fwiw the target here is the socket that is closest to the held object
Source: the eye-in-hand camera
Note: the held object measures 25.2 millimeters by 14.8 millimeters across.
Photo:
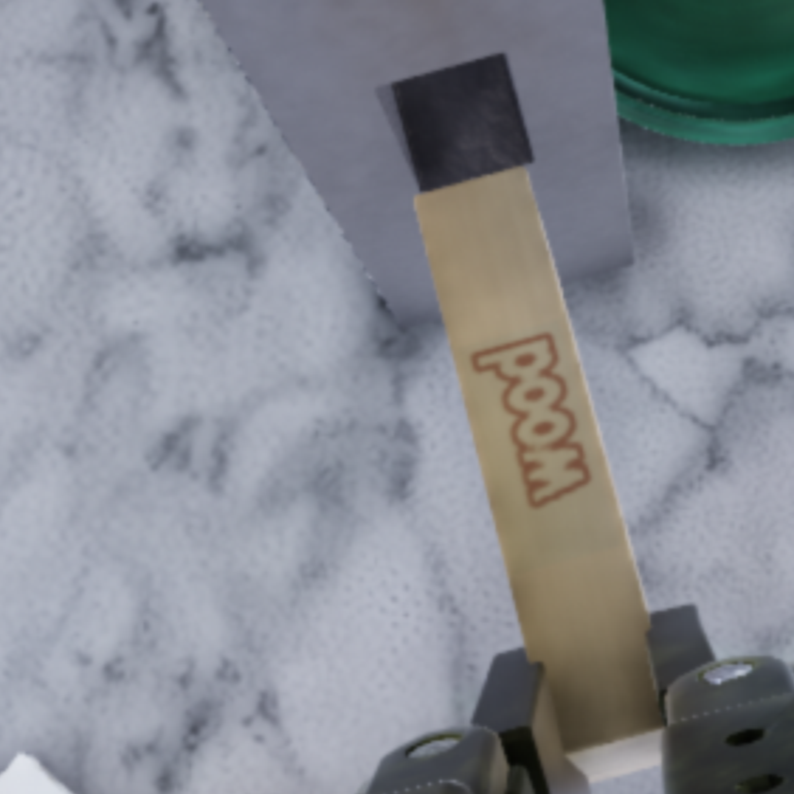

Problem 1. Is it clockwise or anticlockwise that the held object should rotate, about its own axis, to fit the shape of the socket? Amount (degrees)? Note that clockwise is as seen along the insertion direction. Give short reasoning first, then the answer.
Across its leading end, its midline runs from (435, 247) to (540, 217)
Matched to the socket, that would run from (435, 246) to (540, 218)
So it's rolled about 1° anticlockwise
Answer: 1° clockwise
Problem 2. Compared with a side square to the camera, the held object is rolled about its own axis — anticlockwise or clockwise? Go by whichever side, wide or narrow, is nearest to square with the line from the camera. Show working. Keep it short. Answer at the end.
Across its leading end, its midline runs from (435, 247) to (540, 217)
Square to the camera, that would run from (434, 245) to (541, 219)
So it's rolled about 3° anticlockwise
Answer: Anticlockwise
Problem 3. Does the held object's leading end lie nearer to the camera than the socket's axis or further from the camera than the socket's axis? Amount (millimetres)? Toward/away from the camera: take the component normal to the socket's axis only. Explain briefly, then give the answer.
Leading end at (488, 232), socket at (460, 127)
Gap along the axis ≈ 13.8 mm
Pushed straight in, it lands at (462, 139)
Its miss has a component of 11.7 px further from the camera
Scale that way ≈ 4.06 px/mm
Offset = 11.7 / 4.06 = 2.9 mm
Answer: 2.9 mm further
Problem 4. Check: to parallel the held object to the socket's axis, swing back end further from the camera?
Yes
